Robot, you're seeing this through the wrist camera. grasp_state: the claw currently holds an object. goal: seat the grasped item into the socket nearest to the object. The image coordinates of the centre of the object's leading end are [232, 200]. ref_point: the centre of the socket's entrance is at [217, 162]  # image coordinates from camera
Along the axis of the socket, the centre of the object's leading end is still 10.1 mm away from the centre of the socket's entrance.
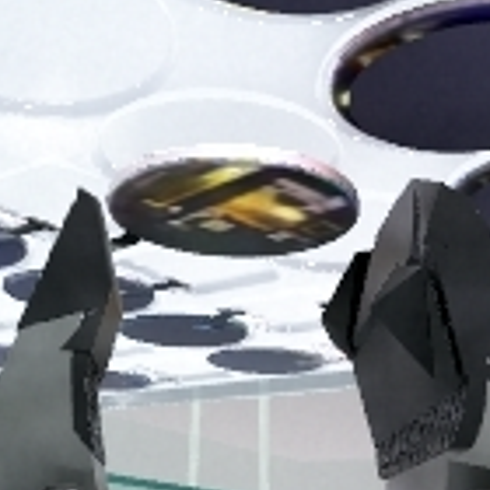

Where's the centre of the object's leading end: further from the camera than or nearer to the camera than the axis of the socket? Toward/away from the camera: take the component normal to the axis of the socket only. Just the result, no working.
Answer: Nearer
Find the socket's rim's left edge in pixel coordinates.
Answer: [92, 158]
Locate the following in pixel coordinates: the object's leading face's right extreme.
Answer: [357, 205]
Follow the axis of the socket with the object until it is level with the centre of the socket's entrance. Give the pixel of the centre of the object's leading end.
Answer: [233, 150]
